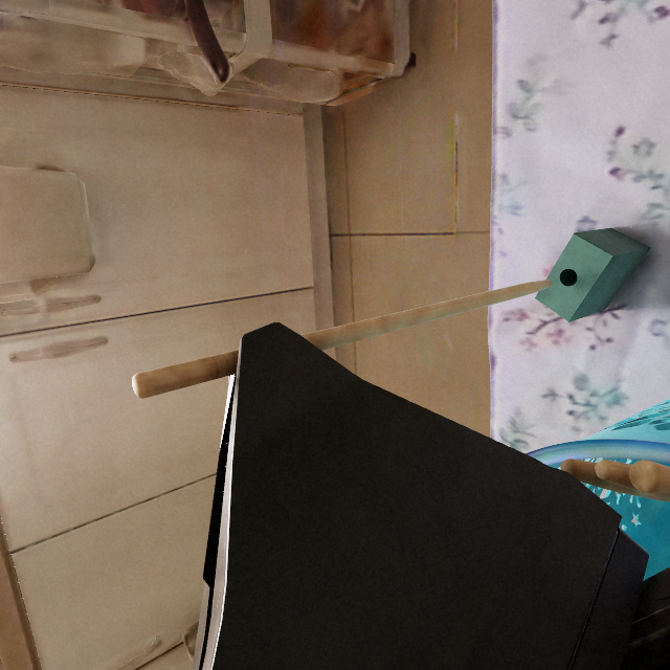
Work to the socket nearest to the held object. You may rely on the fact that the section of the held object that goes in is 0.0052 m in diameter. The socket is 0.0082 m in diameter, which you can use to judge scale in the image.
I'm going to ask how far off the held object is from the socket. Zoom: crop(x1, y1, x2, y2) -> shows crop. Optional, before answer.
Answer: crop(490, 230, 600, 340)
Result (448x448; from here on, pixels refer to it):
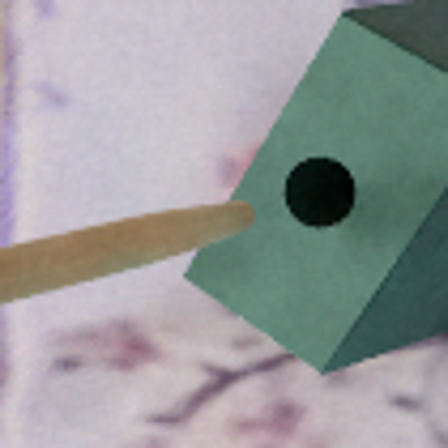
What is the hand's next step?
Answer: Tilt the held object's rear end 4.2° away from the viewer, pivoting on its leading end. Shift the held object 6.3 mm toward the viewer. Then slide it straight in.
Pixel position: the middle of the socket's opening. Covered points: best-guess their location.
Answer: [319, 192]
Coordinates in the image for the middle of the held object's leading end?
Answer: [242, 215]
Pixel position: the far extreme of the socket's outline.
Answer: [285, 201]
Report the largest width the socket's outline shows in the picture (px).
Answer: 72 px
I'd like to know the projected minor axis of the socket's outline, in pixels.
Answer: 71 px
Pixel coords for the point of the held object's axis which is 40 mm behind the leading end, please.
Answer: [63, 260]
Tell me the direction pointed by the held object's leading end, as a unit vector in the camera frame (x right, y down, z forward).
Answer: [0.75, -0.19, 0.63]
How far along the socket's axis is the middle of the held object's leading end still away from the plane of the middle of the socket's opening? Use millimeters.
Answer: 5.8 mm
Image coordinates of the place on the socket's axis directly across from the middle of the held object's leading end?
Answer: [293, 198]
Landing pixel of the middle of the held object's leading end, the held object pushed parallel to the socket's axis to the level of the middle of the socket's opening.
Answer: [268, 208]
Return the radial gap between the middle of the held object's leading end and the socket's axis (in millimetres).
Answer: 6.3 mm
